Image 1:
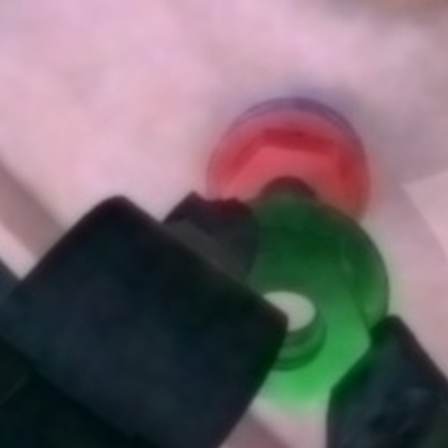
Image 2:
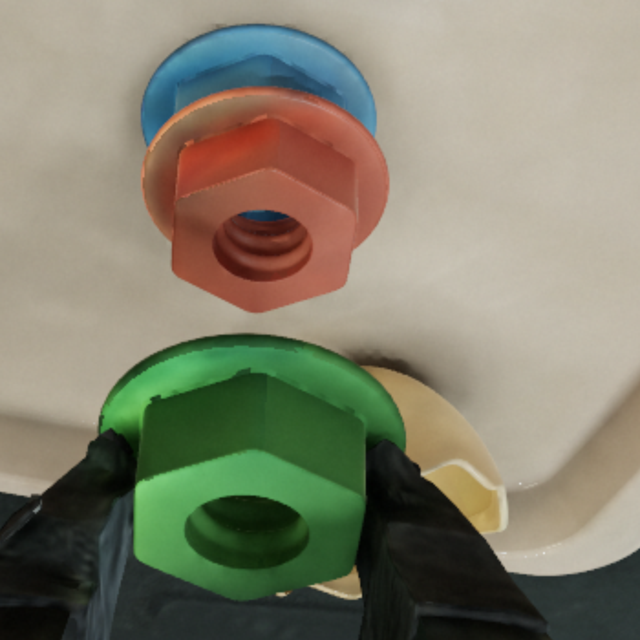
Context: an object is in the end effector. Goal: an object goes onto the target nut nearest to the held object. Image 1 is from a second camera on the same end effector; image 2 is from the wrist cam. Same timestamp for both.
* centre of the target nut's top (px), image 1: x=288, y=207
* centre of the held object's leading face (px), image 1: x=282, y=291
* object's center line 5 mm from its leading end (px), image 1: x=282, y=305
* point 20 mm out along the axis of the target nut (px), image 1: x=288, y=249
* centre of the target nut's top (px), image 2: x=262, y=247
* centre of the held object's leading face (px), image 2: x=251, y=433
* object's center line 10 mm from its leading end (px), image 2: x=247, y=507
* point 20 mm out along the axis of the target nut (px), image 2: x=257, y=363
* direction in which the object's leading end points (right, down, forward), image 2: [0.04, -0.64, 0.77]
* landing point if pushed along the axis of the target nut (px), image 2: x=260, y=235
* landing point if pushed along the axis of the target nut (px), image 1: x=282, y=216
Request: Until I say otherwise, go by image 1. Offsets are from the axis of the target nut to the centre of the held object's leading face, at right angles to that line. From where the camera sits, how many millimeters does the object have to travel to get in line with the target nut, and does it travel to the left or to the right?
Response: 1.1 mm, to the right
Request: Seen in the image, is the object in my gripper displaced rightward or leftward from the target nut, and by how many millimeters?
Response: Leftward, 1.1 mm
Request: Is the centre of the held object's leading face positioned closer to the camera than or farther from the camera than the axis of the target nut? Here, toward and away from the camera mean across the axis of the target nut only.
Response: farther
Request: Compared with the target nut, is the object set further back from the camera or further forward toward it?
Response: Further back
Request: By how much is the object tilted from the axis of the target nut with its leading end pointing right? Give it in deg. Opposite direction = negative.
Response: 0
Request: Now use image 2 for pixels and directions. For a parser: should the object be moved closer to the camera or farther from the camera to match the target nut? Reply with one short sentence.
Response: It should be moved farther from the camera.
